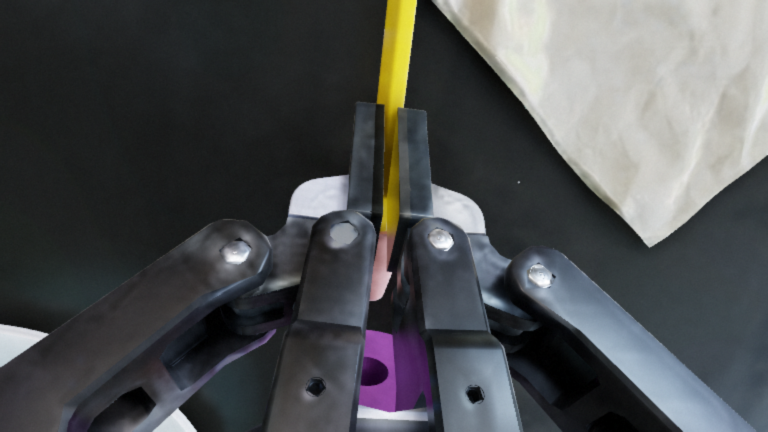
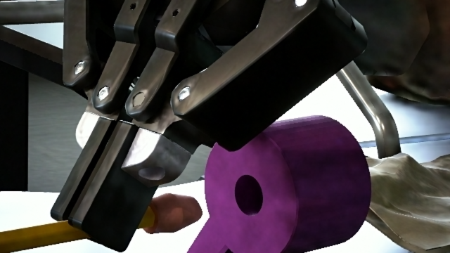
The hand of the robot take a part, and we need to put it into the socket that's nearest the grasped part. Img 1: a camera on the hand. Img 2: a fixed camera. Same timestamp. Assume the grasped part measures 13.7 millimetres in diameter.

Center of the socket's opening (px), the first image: [365, 370]
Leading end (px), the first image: [368, 297]
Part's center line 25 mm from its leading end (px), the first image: [377, 217]
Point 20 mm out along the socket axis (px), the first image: [371, 313]
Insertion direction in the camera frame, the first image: [-0.11, 0.95, 0.28]
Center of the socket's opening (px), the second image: [248, 195]
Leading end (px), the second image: [198, 207]
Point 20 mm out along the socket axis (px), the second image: [206, 203]
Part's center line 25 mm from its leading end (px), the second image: [141, 218]
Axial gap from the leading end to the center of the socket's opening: 25 mm
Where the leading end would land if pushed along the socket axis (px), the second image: [251, 196]
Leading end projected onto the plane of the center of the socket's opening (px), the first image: [359, 369]

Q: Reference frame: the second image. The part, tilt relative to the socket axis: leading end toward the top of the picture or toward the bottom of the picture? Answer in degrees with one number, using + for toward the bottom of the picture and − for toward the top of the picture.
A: 1

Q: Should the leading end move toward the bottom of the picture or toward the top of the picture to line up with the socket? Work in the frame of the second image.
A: Up

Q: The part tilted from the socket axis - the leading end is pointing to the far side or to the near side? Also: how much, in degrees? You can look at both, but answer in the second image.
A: 0 deg

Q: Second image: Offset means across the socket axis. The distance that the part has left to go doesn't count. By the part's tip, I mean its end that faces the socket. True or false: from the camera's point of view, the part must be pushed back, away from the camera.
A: True

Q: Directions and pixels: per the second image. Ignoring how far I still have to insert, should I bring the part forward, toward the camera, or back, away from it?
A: I should bring it back.
